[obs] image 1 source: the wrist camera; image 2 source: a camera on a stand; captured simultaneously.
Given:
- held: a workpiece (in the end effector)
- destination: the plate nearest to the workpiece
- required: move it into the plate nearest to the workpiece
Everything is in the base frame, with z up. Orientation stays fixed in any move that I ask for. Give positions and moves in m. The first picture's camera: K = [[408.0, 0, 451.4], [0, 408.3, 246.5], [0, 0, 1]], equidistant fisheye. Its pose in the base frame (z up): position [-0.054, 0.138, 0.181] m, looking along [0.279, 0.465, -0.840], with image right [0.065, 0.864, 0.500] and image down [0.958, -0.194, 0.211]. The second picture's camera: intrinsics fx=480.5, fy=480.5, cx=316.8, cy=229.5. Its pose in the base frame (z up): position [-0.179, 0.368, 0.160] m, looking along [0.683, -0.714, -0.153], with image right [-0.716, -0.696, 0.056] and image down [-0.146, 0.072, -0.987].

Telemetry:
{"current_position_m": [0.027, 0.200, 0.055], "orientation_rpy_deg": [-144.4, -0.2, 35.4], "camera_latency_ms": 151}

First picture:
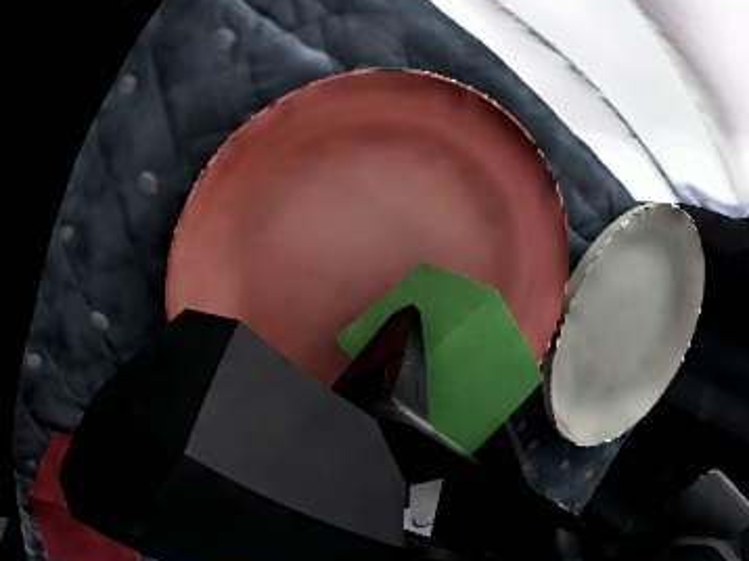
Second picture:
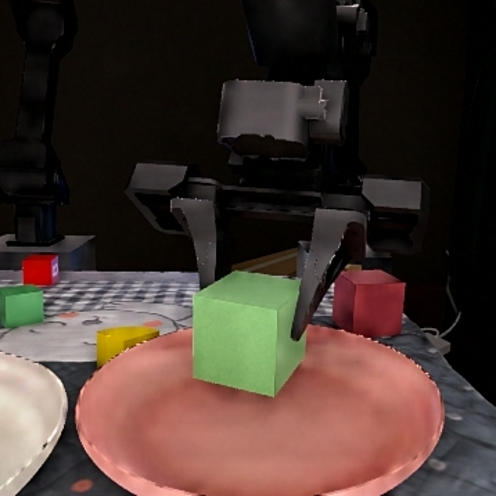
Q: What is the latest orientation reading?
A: [-144.4, -0.2, 35.4]
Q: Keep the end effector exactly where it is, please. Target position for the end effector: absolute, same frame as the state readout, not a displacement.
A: [0.027, 0.200, 0.055]
